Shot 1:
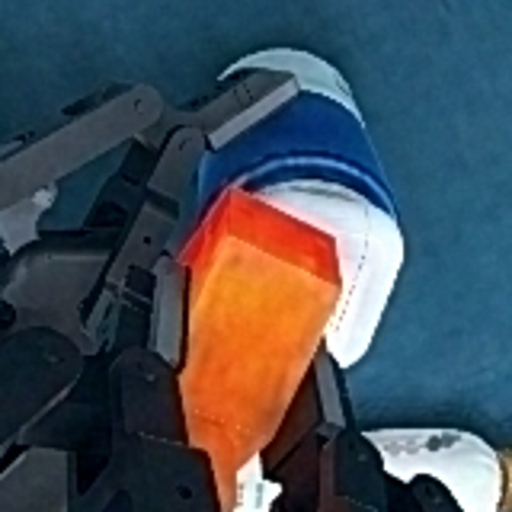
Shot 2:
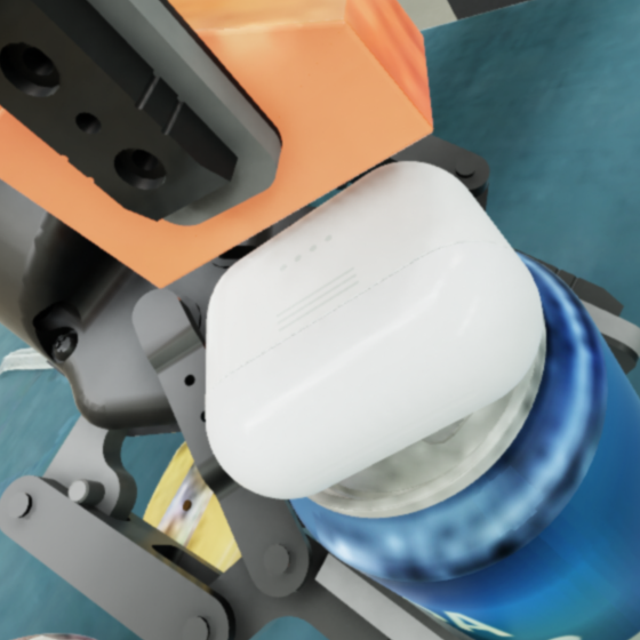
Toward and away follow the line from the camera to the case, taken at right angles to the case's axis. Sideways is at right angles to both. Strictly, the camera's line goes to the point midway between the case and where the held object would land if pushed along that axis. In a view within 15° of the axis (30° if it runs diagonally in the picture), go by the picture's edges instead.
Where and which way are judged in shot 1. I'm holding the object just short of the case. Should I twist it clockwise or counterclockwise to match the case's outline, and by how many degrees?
Counterclockwise, 17 degrees.

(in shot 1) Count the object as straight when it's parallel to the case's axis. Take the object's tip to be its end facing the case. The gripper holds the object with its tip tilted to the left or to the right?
The tip is tilted to the right.

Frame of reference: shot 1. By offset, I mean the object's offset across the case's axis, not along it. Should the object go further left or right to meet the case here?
right

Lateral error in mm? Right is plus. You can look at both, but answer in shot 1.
-23.3 mm

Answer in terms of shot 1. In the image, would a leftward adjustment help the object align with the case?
No

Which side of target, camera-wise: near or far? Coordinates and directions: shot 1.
Near.

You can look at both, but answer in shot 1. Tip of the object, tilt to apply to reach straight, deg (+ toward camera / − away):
-5°

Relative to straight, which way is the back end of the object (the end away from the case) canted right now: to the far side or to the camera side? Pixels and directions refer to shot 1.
Far side

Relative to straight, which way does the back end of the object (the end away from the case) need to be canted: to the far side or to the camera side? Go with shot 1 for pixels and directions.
Camera side
